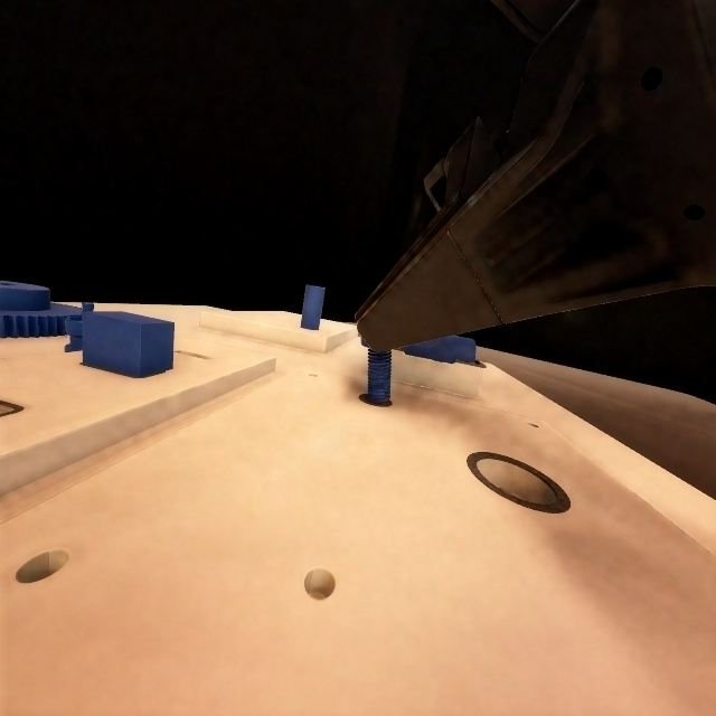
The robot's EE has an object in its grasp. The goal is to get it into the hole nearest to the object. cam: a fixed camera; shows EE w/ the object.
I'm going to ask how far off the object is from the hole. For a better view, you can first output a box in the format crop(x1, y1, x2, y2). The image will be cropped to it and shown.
crop(320, 340, 440, 460)
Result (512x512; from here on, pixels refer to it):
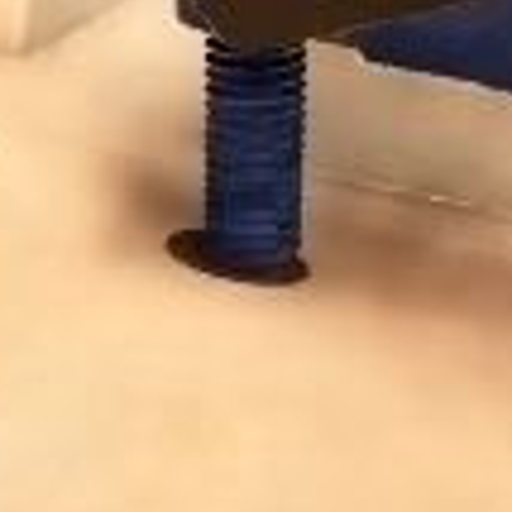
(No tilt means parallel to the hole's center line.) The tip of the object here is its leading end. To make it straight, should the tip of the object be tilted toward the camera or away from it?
The tip should be tilted 7° toward the camera.
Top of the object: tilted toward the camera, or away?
Toward
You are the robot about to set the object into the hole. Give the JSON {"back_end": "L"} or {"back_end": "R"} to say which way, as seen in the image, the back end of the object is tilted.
{"back_end": "L"}
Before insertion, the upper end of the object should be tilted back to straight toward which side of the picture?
Right
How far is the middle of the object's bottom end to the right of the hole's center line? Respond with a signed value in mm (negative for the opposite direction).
1.1
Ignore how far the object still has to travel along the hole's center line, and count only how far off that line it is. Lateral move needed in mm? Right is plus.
-1.1 mm
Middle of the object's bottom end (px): (251, 248)
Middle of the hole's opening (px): (237, 255)
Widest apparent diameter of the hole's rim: 102 px
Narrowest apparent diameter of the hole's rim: 34 px
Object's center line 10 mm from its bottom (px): (254, 136)
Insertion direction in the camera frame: [-0.18, 0.96, 0.20]
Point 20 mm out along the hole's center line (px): (283, 32)
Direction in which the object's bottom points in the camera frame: [0.00, 0.96, 0.29]
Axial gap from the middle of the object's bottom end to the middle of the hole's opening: 1.8 mm
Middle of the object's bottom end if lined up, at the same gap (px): (241, 236)
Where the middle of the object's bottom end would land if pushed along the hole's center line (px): (247, 268)
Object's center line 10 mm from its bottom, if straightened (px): (275, 135)
